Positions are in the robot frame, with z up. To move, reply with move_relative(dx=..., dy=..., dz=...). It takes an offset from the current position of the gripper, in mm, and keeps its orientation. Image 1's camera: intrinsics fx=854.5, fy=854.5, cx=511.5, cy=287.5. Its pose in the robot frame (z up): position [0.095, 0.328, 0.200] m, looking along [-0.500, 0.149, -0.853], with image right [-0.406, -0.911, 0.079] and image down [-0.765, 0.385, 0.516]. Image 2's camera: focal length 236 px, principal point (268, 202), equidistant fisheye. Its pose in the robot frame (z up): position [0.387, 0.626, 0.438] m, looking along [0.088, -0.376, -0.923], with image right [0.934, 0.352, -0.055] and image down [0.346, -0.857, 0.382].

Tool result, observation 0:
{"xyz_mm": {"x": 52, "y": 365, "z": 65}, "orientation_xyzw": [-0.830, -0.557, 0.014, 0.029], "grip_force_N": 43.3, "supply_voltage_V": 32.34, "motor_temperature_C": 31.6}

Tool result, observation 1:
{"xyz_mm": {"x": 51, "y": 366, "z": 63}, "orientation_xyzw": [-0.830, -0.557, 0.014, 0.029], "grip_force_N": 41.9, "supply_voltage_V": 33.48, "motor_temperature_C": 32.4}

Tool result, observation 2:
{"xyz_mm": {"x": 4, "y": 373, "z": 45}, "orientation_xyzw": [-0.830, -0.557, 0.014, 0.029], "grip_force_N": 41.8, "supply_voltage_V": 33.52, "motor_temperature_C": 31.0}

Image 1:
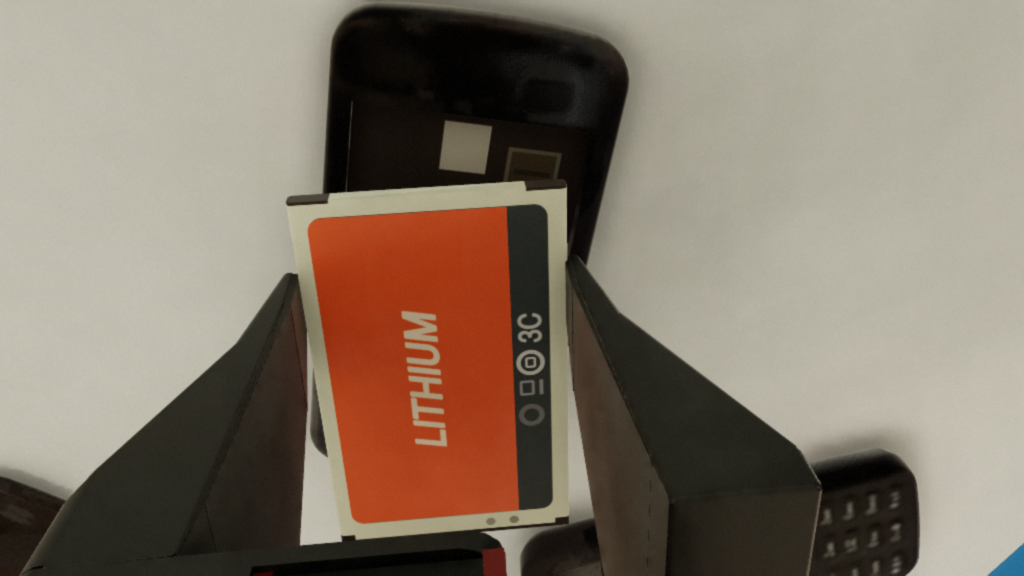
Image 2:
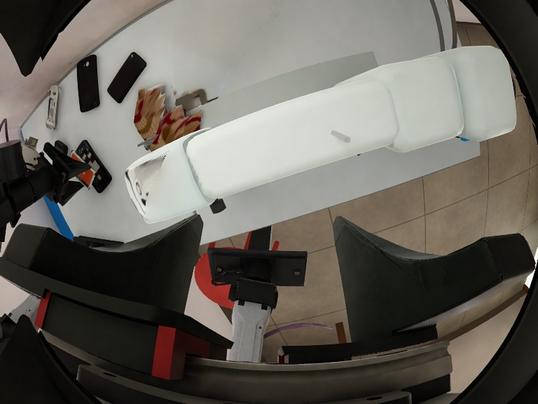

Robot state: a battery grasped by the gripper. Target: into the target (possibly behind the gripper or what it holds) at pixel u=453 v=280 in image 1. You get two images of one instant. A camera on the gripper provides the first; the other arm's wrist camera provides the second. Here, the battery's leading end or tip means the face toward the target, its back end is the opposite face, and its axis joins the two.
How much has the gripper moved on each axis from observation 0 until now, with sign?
{"x": -48, "y": 8, "z": -20}

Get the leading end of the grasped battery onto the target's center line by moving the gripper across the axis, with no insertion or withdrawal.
move_relative(dx=2, dy=-4, dz=0)
